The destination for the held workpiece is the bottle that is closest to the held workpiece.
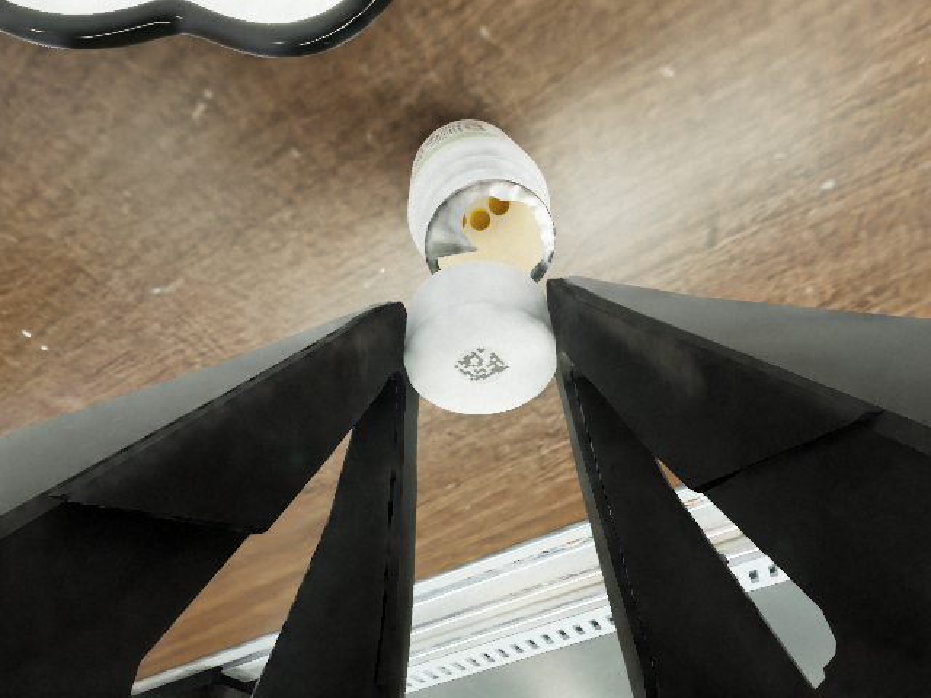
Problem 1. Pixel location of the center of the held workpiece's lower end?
[478, 321]

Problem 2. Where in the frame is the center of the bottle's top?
[490, 249]

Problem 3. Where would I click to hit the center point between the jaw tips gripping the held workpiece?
[478, 323]

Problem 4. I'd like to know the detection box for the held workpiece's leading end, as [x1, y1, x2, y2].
[407, 259, 548, 371]

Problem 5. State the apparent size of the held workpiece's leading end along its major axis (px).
141

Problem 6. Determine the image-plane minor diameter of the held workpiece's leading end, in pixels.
111

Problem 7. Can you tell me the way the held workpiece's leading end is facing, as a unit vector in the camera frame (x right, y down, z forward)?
[-0.02, -0.66, 0.75]

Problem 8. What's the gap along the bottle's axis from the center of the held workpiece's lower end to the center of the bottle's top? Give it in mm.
2.3 mm

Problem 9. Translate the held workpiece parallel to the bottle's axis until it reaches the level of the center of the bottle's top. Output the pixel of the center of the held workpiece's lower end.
[476, 315]

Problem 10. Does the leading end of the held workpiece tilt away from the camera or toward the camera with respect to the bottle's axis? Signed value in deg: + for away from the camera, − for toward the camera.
-6

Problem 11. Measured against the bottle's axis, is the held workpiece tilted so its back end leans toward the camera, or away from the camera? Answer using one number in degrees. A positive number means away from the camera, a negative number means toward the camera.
6

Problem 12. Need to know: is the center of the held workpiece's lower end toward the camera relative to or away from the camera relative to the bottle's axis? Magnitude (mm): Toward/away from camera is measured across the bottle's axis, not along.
11.9 mm away

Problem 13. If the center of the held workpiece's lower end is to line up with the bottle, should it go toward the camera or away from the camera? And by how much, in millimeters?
11.9 mm toward

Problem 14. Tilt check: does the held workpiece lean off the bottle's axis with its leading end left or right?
right

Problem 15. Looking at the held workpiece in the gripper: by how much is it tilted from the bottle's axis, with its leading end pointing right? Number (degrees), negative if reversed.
5

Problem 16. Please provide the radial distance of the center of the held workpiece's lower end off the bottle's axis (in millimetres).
13.1
